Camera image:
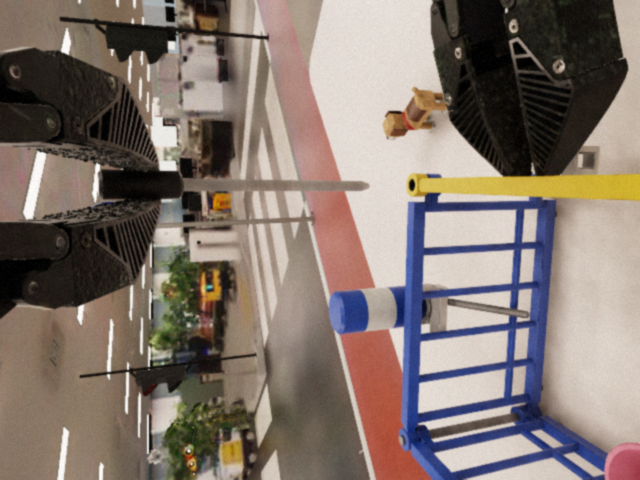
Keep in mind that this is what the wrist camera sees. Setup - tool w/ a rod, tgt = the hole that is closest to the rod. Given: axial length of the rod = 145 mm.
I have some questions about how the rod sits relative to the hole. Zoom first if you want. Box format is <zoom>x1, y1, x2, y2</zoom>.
<zoom>290, 120, 420, 250</zoom>
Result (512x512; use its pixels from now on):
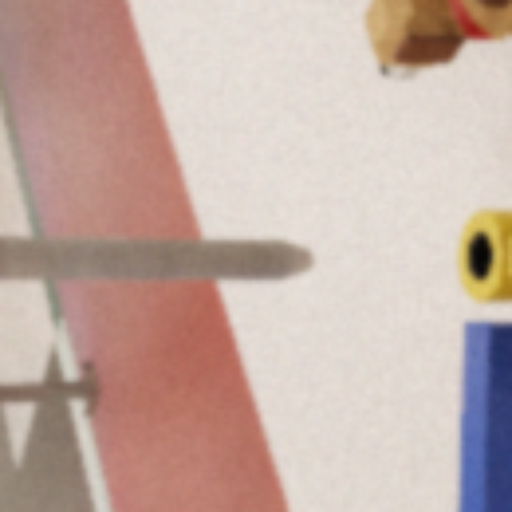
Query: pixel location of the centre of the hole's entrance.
(479, 256)
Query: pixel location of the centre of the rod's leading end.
(306, 260)
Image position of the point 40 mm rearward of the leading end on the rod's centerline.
(79, 259)
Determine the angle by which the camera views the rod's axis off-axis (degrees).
52.8°
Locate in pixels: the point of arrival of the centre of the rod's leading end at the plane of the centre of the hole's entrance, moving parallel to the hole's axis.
(450, 259)
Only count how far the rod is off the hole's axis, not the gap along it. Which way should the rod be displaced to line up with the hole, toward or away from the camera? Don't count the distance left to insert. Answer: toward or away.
toward
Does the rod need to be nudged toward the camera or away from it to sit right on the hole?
Toward it
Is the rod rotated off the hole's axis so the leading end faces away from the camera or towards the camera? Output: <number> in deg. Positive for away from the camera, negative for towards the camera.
13.2
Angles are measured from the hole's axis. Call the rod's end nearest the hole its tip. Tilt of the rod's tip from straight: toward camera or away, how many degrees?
Away, 13.2°
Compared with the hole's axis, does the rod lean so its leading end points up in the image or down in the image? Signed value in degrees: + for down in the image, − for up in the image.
0.6
